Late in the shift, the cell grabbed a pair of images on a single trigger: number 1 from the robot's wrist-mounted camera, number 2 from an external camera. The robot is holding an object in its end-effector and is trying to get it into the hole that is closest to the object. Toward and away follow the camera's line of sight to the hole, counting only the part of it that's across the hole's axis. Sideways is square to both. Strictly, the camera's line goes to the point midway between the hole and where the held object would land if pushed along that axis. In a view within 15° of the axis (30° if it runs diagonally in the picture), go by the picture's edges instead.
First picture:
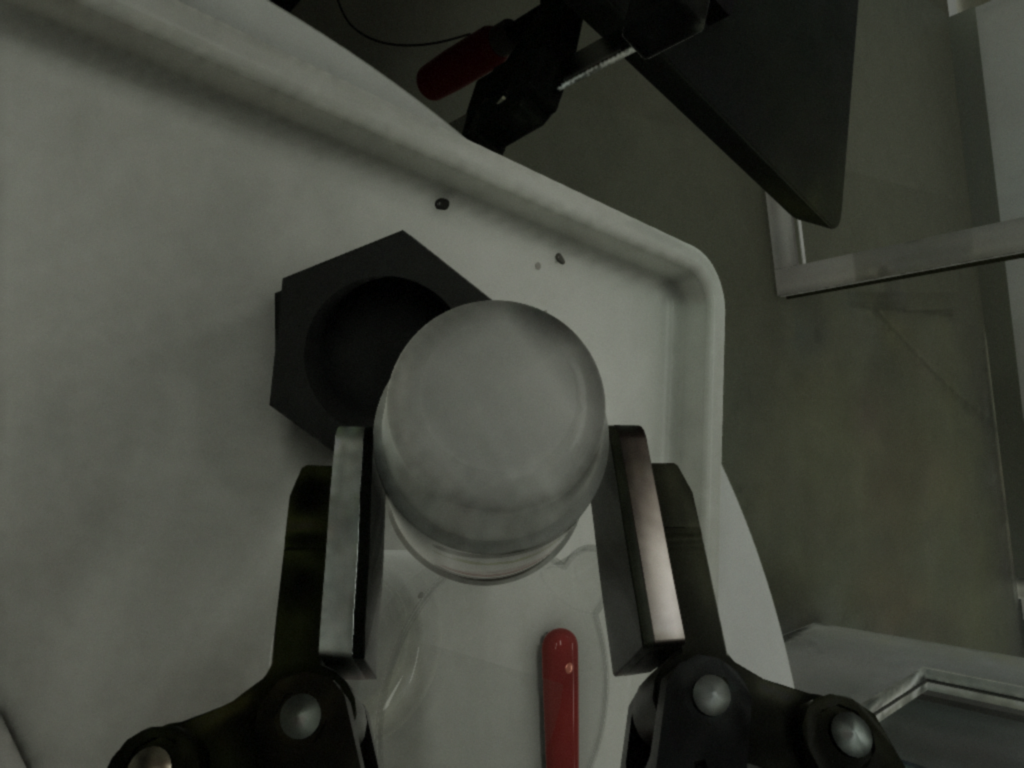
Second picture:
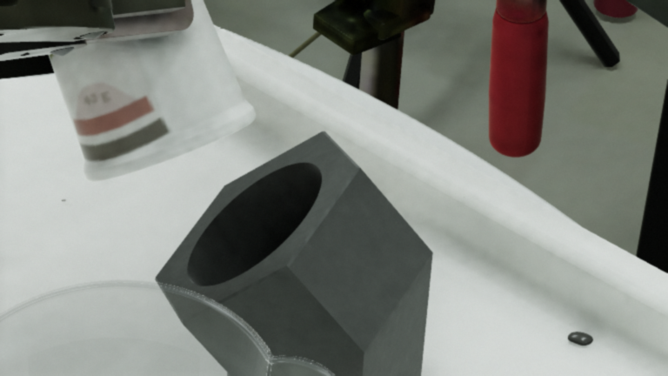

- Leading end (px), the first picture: [484, 483]
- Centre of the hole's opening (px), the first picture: [386, 358]
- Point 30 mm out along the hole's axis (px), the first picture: [370, 371]
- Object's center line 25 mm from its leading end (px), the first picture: [488, 461]
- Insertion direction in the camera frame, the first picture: [-0.04, -0.14, 0.99]
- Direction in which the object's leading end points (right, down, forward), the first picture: [-0.06, 0.30, 0.95]
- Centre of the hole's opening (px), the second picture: [253, 223]
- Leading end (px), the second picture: [172, 150]
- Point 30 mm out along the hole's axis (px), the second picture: [183, 144]
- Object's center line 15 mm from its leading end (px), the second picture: [150, 93]
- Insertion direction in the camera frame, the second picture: [0.60, 0.69, 0.39]
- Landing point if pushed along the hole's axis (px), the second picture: [281, 272]
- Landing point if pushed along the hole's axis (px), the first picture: [483, 441]
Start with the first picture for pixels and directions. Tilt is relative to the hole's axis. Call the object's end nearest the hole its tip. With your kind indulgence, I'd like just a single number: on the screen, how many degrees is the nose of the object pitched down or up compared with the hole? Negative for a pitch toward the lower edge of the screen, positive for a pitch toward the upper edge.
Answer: -25°
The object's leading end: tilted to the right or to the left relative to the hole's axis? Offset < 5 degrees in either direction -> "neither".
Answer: neither
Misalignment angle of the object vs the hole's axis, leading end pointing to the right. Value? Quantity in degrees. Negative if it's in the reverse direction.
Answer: -1
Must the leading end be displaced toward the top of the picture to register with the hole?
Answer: Yes
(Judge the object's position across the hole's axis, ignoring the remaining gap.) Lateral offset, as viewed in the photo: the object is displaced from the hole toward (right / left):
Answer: Right
